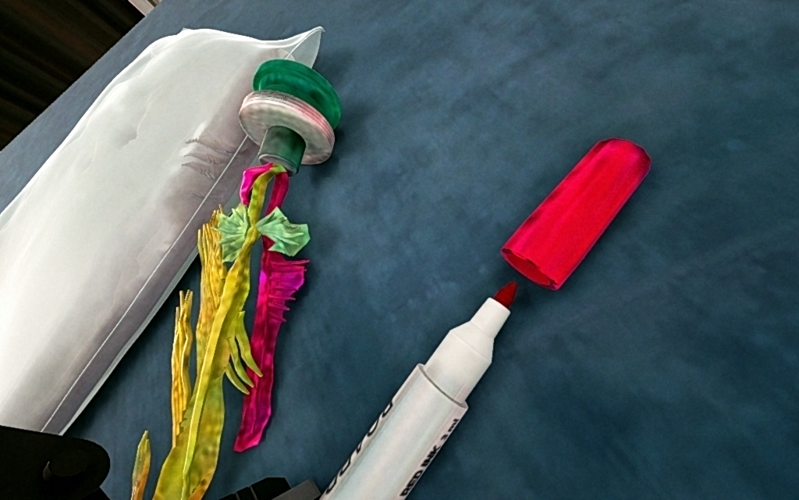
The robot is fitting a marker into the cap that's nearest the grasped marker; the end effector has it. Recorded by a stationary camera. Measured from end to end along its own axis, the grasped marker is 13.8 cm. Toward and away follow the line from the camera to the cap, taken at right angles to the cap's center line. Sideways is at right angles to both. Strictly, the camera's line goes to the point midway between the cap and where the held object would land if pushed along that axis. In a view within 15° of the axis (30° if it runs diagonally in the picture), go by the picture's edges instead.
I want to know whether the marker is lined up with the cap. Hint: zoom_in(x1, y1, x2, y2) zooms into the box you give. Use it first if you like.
zoom_in(400, 210, 580, 390)
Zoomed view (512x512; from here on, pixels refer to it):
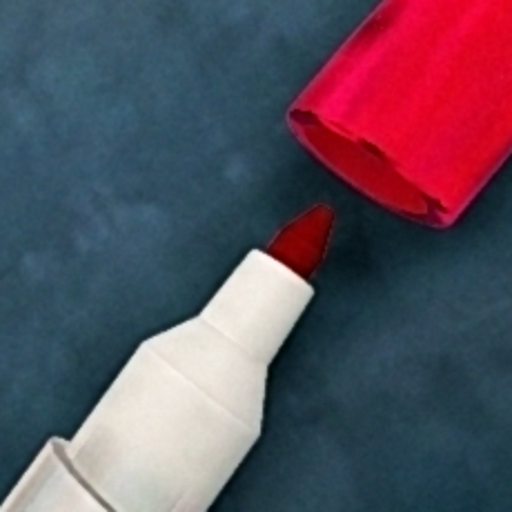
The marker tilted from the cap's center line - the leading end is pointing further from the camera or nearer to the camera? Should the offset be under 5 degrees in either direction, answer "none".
none
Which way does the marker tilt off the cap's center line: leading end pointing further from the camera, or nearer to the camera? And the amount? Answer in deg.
2 degrees further
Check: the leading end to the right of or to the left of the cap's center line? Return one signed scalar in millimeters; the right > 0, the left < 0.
-0.2
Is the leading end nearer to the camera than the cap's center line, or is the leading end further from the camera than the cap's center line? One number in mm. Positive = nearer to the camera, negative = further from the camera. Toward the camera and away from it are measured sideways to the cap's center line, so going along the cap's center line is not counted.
0.1
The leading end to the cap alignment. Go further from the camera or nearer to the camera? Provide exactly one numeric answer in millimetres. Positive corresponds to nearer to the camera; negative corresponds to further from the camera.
-0.1
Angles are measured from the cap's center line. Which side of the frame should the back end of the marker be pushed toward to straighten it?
Left
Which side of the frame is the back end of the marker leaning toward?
Right
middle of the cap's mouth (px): (362, 168)
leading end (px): (327, 208)
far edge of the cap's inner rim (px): (352, 181)
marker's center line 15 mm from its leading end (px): (232, 341)
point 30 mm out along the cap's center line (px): (153, 419)
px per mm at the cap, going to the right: 11.7
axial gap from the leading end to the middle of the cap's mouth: 5.0 mm
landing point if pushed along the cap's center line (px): (361, 167)
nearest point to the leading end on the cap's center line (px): (328, 210)
